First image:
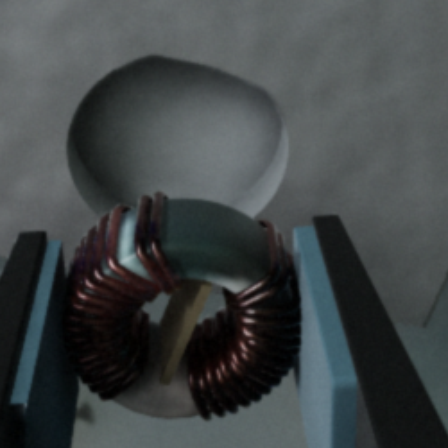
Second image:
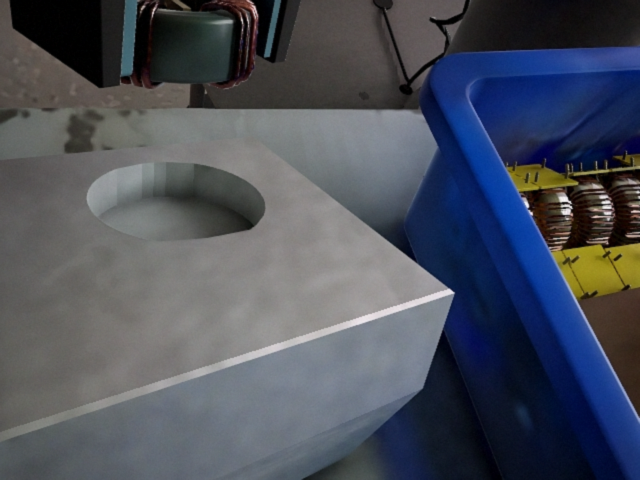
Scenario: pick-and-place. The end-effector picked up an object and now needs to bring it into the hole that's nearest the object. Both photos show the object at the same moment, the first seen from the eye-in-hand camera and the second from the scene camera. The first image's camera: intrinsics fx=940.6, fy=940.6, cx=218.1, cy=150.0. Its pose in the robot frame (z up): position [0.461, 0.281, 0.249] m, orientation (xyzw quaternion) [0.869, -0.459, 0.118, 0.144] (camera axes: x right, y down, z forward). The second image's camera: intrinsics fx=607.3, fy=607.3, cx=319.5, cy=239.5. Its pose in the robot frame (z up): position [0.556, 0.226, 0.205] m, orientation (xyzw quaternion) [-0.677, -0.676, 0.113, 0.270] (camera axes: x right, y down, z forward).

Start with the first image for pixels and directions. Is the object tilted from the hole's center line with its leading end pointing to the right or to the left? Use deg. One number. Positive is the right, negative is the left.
0
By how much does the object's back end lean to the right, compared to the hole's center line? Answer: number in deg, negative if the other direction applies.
0
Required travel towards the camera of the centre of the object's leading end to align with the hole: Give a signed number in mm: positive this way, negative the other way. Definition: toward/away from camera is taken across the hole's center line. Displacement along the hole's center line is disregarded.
+5.4
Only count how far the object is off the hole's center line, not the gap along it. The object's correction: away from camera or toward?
Toward the camera.
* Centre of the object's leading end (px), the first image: (182, 273)
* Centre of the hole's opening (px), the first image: (178, 153)
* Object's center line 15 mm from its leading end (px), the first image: (184, 336)
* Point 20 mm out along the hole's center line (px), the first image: (179, 214)
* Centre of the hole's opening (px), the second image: (179, 197)
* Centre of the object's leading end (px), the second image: (168, 70)
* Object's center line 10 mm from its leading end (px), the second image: (169, 24)
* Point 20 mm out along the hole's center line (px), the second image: (183, 118)
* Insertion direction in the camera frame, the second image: [-0.16, 0.85, 0.50]
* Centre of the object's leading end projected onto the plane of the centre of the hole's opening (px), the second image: (164, 189)
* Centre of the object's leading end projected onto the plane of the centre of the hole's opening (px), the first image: (180, 178)
